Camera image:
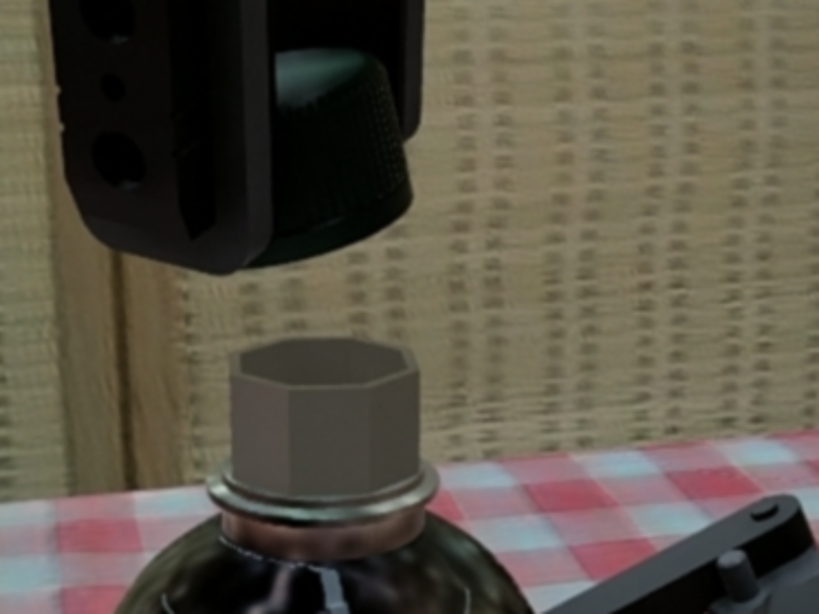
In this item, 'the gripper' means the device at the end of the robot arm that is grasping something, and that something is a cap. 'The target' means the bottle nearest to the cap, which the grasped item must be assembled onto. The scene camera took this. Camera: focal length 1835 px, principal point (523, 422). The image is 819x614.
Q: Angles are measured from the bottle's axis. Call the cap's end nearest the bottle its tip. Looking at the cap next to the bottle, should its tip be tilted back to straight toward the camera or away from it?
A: Its tip should be tilted back toward the camera.
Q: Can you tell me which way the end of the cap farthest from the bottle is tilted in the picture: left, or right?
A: Left
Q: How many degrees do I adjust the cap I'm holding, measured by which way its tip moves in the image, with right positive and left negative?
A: -13°
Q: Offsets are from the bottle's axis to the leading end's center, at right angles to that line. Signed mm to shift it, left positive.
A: -3.3 mm
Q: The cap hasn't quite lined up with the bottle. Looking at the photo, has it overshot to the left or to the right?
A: It has overshot to the left.
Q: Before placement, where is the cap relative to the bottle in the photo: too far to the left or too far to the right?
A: It's too far to the left.
